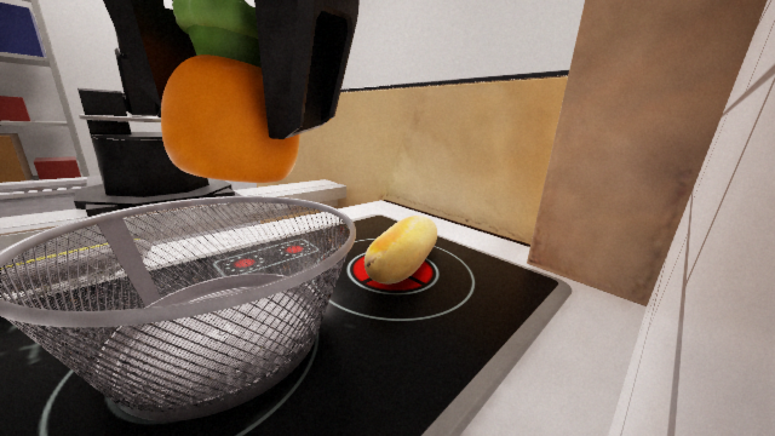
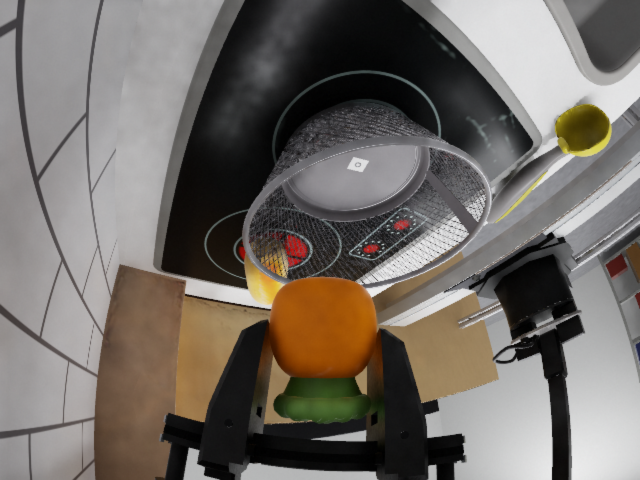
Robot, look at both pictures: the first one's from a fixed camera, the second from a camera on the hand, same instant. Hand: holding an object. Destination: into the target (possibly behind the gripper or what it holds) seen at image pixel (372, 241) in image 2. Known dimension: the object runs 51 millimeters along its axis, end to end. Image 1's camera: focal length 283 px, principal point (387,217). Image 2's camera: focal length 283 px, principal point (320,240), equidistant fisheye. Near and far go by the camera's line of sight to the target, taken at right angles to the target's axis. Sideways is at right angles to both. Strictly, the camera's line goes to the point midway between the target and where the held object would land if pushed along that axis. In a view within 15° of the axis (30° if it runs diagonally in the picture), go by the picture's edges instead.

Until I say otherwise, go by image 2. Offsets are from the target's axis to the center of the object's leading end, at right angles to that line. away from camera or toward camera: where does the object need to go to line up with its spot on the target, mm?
away from camera, 15.8 mm
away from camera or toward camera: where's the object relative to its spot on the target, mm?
toward camera, 15.8 mm
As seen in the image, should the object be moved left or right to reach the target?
Right
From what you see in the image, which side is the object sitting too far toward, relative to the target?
The left
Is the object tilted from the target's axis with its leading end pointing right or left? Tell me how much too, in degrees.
6° right
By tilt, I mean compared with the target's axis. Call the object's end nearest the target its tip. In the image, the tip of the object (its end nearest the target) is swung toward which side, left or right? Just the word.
right
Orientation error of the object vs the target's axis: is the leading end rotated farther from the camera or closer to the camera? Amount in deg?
7° closer
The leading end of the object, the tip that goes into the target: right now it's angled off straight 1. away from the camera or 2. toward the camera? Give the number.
2
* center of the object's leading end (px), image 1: (235,176)
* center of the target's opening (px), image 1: (211,228)
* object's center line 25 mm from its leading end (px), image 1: (238,100)
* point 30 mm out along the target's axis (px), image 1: (200,158)
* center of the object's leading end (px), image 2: (323,287)
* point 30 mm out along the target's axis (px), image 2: (384,299)
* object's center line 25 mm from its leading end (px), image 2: (322,351)
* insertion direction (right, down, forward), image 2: [-0.08, -0.82, 0.56]
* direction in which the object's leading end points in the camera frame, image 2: [0.01, -0.90, 0.44]
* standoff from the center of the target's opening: 27.1 mm
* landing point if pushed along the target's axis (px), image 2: (317,231)
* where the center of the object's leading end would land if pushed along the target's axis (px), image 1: (244,247)
